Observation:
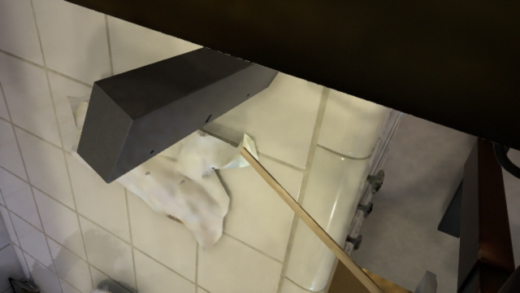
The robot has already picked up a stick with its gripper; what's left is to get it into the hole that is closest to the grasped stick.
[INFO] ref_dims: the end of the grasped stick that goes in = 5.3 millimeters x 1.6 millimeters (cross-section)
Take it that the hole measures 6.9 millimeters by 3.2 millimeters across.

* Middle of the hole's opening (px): (208, 118)
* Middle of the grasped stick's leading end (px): (241, 149)
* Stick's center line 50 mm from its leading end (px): (304, 215)
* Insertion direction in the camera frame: [-0.73, -0.68, 0.09]
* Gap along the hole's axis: 2.6 cm
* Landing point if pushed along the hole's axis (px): (208, 118)
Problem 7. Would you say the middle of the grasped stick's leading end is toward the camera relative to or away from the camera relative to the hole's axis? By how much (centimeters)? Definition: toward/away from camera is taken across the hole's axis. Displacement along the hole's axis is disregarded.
Can't tell exactly from this view: probably between 0.8 cm toward and 0.2 cm away. I'd look again from closer, or from another side.
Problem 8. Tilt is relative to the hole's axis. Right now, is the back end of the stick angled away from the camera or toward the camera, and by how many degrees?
Toward the camera, 18 degrees
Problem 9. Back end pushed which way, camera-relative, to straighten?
Away from the camera.
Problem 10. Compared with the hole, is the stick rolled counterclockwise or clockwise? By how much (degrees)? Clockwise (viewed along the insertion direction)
Hard to tell from this view: probably between 5 deg clockwise and 44 deg counterclockwise. I'd look again from closer, or from another side.
